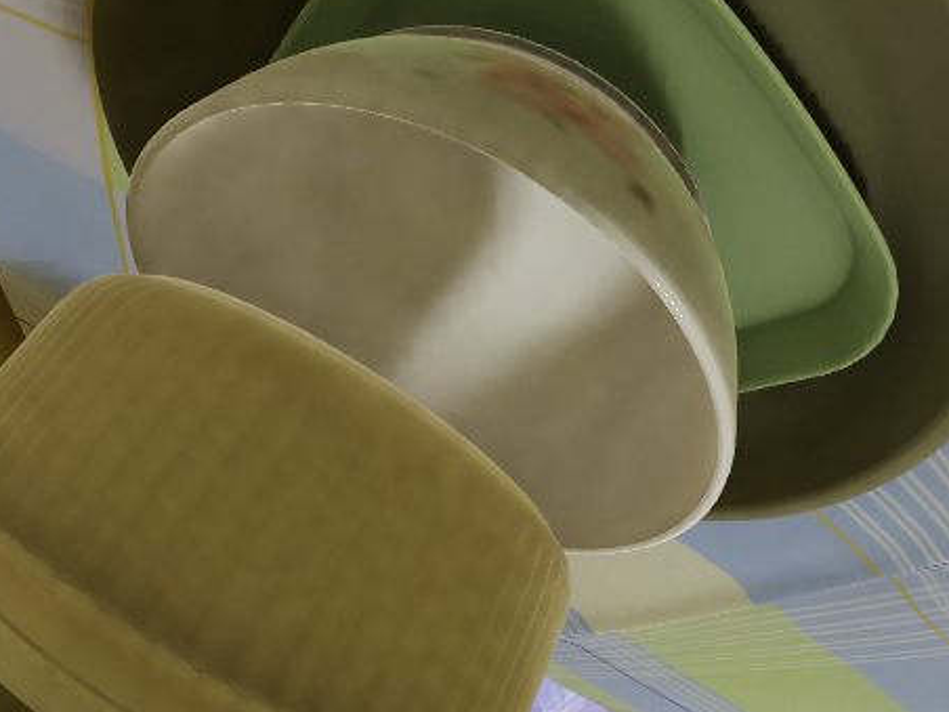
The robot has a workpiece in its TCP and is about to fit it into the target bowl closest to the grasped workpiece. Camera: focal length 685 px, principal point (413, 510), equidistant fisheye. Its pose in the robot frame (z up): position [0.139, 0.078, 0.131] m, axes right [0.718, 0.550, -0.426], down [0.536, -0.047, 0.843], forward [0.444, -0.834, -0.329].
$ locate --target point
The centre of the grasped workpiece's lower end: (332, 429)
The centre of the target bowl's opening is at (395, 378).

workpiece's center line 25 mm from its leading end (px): (261, 544)
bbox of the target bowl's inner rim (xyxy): [134, 104, 714, 541]
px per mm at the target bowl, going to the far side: 2.5
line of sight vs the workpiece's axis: 79°
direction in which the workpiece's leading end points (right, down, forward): [0.50, -0.85, 0.15]
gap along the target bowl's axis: 12.7 mm
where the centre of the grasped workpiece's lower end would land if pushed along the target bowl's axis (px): (363, 376)

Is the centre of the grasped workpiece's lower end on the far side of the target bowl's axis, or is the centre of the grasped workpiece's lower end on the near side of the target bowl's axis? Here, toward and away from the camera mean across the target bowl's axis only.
far side

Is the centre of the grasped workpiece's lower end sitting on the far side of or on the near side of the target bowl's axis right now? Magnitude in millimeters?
5.8 mm to the far side

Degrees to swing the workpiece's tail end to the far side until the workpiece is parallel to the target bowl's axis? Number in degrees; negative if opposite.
-11

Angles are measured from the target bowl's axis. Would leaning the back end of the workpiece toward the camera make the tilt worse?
No

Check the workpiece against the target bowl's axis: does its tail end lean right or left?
left

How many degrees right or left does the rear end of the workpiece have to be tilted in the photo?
2° right.

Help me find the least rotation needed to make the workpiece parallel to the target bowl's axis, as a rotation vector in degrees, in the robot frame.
[-11, -2, 0]

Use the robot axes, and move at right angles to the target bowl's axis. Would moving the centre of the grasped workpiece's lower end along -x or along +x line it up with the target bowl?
+x

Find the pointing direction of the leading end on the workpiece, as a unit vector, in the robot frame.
[-0.03, 0.19, -0.98]

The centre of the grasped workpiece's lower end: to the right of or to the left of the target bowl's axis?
left

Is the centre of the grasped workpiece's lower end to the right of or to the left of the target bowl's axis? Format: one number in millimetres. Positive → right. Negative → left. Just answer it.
-5.4
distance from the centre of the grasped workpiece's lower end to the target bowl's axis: 7.9 mm
